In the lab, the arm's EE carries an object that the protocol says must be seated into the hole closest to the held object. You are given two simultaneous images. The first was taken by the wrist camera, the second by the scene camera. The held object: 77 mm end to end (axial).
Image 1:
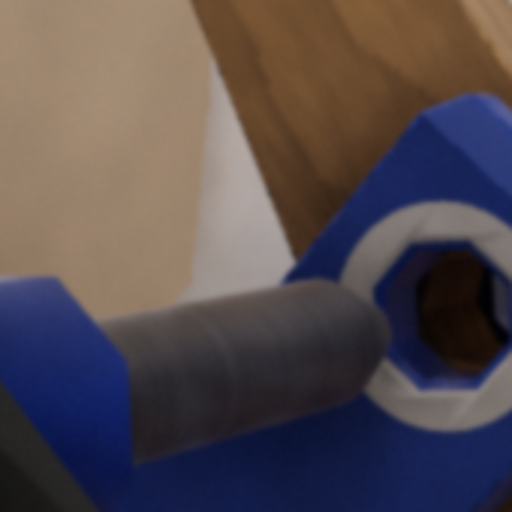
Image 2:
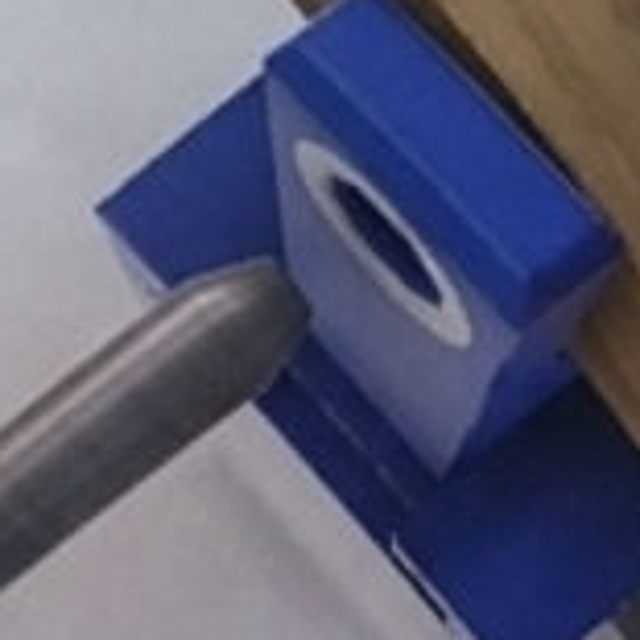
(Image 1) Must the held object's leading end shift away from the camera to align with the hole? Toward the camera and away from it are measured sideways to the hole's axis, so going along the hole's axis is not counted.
no

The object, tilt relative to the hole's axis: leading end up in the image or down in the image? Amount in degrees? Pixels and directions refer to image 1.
0 deg

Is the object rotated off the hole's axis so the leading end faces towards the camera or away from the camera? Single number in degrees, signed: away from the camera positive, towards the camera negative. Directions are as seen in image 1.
-8

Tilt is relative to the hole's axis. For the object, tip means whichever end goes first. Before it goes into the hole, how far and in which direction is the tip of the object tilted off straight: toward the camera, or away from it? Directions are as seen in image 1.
8° toward the camera
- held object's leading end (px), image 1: (361, 333)
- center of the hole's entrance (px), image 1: (442, 315)
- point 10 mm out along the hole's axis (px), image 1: (385, 329)
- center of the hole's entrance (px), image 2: (383, 243)
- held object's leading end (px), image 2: (294, 283)
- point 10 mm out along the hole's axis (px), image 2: (250, 352)
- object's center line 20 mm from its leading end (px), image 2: (31, 485)
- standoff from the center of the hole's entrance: 5 mm
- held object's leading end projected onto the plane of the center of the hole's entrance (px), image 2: (357, 232)
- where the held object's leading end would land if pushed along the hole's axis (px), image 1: (390, 326)

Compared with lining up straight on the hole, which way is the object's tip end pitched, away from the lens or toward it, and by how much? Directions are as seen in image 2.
Toward the lens, 7°
